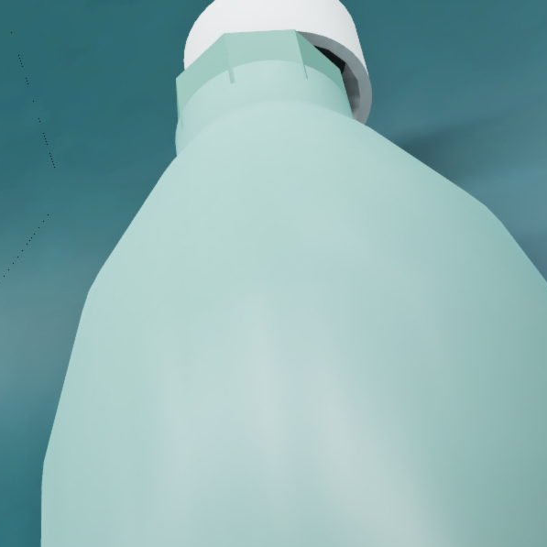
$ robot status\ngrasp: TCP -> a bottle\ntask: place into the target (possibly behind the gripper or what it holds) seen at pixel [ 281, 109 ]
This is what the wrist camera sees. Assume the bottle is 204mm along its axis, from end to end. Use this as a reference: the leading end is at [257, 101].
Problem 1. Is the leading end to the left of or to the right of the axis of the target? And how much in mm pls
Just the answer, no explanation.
left, 3.4 mm
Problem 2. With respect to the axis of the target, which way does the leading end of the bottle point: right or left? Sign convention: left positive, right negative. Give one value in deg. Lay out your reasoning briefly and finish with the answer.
Leading end at [257, 101]
50 mm back along its center line: [310, 373]
If it were straight, that would be at [305, 384]
The difference has a component of 7.0 px right
At about 8.69 px/mm, that's 7.0 / 8.69 = 0.8 mm
Its rear end leans asin(0.8 / 50) = 1° that way, so its leading end points left
Final answer: 1
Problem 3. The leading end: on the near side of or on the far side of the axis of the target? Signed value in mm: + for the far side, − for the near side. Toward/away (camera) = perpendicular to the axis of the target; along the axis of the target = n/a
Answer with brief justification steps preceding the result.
Leading end at [257, 101], target at [281, 109]
Gap along the axis ≈ 14.8 mm
Pushed straight in, it lands at [246, 38]
Its miss has a component of 76.5 px to the near side
Scale that way ≈ 5.06 px/mm
Offset = 76.5 / 5.06 = 15.1 mm
Final answer: -15.1
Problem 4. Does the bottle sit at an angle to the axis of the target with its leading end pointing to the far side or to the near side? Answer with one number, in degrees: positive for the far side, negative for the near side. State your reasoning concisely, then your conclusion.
Leading end at [257, 101]
50 mm back along its center line: [310, 373]
If it were straight, that would be at [305, 384]
The difference has a component of 10.1 px to the near side
At about 4.83 px/mm, that's 10.1 / 4.83 = 2.1 mm
Its rear end leans asin(2.1 / 50) = 2° that way, so its leading end points to the far side
Final answer: 2
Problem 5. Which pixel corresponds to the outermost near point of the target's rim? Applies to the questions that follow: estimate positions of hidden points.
[270, 43]
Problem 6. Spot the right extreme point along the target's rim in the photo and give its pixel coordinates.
[361, 93]
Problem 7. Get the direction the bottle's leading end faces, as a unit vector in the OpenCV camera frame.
[-0.11, -0.78, 0.61]
